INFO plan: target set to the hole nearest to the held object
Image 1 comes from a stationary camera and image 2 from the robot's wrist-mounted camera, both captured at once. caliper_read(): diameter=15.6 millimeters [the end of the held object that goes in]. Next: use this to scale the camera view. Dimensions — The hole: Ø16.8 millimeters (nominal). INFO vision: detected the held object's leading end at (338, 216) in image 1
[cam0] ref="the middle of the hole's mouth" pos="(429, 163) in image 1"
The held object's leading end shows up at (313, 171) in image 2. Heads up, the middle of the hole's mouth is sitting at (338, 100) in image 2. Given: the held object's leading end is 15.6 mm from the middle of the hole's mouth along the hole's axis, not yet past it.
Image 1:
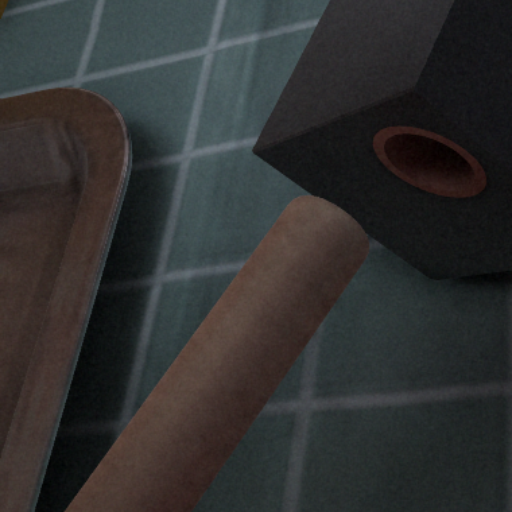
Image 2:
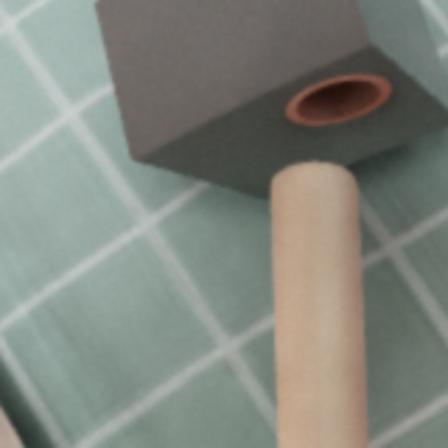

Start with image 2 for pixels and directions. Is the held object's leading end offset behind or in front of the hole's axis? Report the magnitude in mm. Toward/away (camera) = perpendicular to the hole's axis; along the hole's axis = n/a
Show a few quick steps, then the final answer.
Image 2: leading end at (313, 171), hole at (338, 100)
Image 1: leading end at (338, 216), hole at (429, 163)
Let g be the gap along the axis, d the offset away from image 2's camera, and s the offset to the right in image 2
s ≈ -8.4 mm
In image 2 it looks 11.5 mm out along the axis: 0.91 g + 0.42 d + 0.01 s = 11.5
In image 1 it looks -10.4 mm across the axis (right is positive): 0.64 d + 0.77 s = -10.4
Solving: g = 15.6 mm, d = -6.1 mm
Answer: In front, 6.1 mm

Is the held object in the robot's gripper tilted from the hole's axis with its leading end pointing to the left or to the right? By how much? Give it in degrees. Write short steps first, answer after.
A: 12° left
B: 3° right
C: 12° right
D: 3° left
Leading end at (313, 171)
30 mm back along its center line: (319, 330)
If it were straight, that would be at (355, 325)
The difference has a component of 36.1 px to the left
At about 5.68 px/mm, that's 36.1 / 5.68 = 6.4 mm
Its back end leans asin(6.4 / 30) = 12° that way, so its leading end points to the right
Answer: C
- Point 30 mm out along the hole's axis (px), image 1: (363, 315)
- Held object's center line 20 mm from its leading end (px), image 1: (269, 313)
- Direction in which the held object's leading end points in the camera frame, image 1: [0.53, -0.80, 0.27]
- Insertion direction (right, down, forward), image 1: [0.35, -0.86, 0.38]
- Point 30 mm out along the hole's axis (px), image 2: (380, 240)
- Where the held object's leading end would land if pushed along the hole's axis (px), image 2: (291, 99)
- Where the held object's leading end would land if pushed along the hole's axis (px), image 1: (373, 140)
